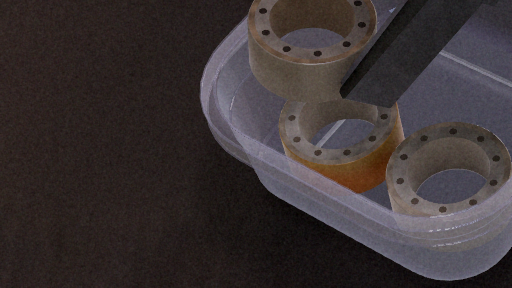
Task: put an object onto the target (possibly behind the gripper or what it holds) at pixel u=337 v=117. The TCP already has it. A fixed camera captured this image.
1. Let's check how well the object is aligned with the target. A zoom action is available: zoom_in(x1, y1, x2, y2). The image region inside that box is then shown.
zoom_in(190, 0, 450, 260)
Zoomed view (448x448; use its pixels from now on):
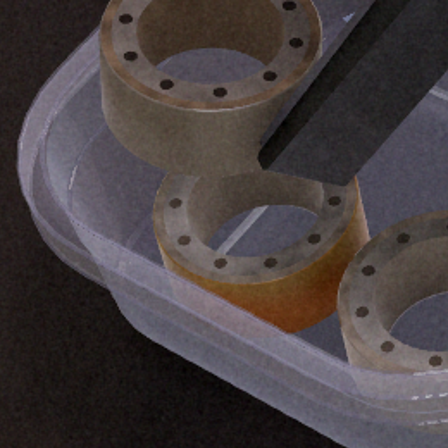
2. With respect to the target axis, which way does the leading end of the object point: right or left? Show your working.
Leading end at (210, 99)
10 mm back along its center line: (210, 61)
If it were straight, that would be at (201, 63)
The difference has a component of 9.7 px right
At about 5.41 px/mm, that's 9.7 / 5.41 = 1.8 mm
Its back end leans asin(1.8 / 10) = 10° that way, so its leading end points left
=> Left
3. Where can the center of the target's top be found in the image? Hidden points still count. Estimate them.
(254, 202)
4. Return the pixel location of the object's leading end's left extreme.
(103, 114)
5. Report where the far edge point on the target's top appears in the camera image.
(234, 126)
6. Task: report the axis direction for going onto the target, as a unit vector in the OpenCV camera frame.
[0.20, 0.62, 0.76]
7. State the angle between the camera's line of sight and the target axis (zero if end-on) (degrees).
41°
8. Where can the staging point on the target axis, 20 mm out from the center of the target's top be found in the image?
(237, 136)
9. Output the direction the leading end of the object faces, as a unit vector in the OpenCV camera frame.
[0.03, 0.66, 0.75]
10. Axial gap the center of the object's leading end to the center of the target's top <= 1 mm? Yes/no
No
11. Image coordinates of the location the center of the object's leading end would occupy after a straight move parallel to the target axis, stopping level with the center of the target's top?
(240, 207)
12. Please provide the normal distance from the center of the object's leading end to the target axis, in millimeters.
3.0 mm
